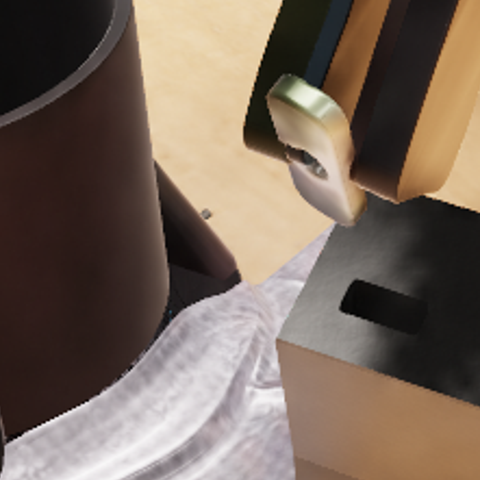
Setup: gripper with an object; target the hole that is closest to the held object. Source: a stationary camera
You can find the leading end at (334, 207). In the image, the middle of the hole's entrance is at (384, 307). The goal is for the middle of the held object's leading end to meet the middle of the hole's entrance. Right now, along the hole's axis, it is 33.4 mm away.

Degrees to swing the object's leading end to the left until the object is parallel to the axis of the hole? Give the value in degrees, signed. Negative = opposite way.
4

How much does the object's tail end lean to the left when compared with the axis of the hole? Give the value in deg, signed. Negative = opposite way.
4
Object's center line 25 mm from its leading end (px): (304, 104)
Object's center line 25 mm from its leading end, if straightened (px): (319, 62)
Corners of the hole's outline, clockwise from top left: (353, 277), (432, 303), (416, 337), (336, 310)

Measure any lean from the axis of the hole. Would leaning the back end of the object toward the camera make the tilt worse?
Yes
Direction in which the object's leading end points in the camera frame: [0.14, 0.36, 0.92]

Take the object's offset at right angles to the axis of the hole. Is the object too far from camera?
No

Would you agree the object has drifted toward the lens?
Yes
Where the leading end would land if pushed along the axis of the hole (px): (349, 360)

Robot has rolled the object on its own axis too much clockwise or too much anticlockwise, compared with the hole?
clockwise

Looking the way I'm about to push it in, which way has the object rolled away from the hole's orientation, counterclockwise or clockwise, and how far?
Clockwise, 14°.
